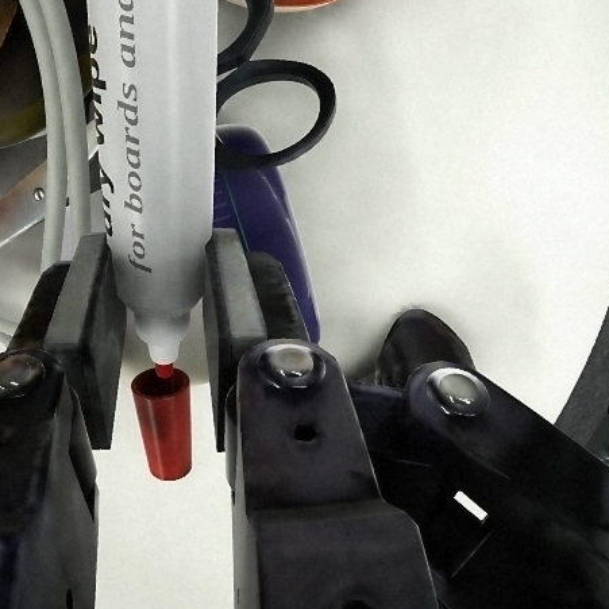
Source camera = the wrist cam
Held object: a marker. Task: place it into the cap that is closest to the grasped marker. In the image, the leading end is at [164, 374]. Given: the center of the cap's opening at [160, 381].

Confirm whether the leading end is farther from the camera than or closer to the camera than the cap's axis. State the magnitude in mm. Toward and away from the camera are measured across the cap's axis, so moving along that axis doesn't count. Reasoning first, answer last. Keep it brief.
Leading end at [164, 374], cap at [160, 381]
Gap along the axis ≈ 6.7 mm
Pushed straight in, it lands at [167, 398]
Its miss has a component of 17.1 px closer to the camera
Scale that way ≈ 2.29 px/mm
Offset = 17.1 / 2.29 = 7.5 mm
So: 7.5 mm closer
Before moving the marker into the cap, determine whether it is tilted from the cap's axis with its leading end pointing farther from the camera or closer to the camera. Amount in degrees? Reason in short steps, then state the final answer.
If it were straight, the marker would be seen about 58° from end-on
It's seen about 43° from end-on
Its tail end leans 58 - 43 = 15° closer to the camera, so its leading end points farther from the camera
So: 15° farther
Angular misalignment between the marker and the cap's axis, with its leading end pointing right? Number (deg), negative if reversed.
-3
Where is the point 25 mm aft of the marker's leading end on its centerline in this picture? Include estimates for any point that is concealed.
[161, 286]
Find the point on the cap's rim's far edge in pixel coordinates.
[158, 368]
